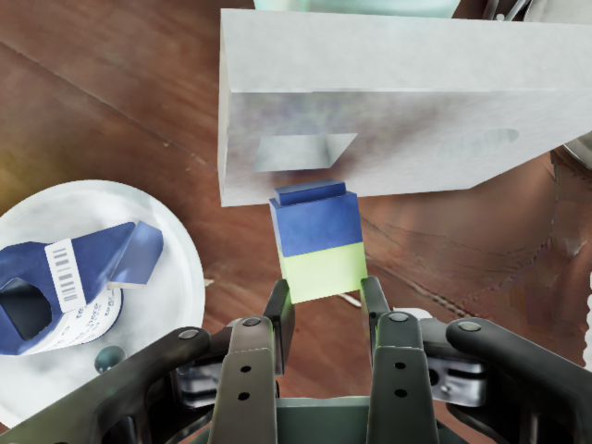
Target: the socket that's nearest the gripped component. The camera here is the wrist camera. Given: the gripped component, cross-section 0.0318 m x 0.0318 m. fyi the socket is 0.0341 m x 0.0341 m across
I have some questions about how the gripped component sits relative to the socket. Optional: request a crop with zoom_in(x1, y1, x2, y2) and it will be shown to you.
zoom_in(210, 90, 450, 330)
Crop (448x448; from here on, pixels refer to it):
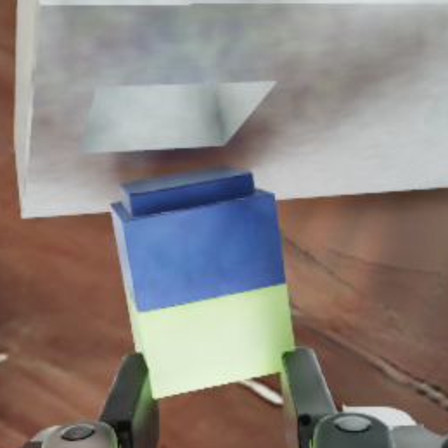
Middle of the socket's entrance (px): (169, 120)
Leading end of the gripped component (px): (182, 178)
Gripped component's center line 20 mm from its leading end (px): (195, 265)
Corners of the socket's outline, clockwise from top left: (96, 86), (277, 81), (224, 145), (78, 153)
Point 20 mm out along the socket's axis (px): (182, 214)
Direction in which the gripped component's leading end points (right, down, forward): [-0.16, -0.97, -0.20]
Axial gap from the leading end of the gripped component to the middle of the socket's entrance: 0.85 cm
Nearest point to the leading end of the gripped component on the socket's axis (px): (175, 159)
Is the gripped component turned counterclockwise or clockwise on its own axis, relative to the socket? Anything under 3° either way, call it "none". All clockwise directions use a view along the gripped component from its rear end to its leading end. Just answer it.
Counterclockwise
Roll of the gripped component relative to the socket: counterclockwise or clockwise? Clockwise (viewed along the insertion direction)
Counterclockwise
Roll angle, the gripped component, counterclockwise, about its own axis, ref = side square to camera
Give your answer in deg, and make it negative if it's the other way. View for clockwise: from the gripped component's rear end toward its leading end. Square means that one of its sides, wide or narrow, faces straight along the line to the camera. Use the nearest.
-9
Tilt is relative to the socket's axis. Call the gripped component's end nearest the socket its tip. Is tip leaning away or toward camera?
toward
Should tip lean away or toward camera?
away
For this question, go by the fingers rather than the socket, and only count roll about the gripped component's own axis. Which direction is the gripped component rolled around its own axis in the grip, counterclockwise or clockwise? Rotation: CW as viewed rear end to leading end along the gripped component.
Clockwise
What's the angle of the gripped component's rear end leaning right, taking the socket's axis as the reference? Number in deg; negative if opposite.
1
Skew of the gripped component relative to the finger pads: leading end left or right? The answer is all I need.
Left
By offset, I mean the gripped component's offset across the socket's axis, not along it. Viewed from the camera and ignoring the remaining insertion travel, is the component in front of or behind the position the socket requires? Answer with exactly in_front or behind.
behind
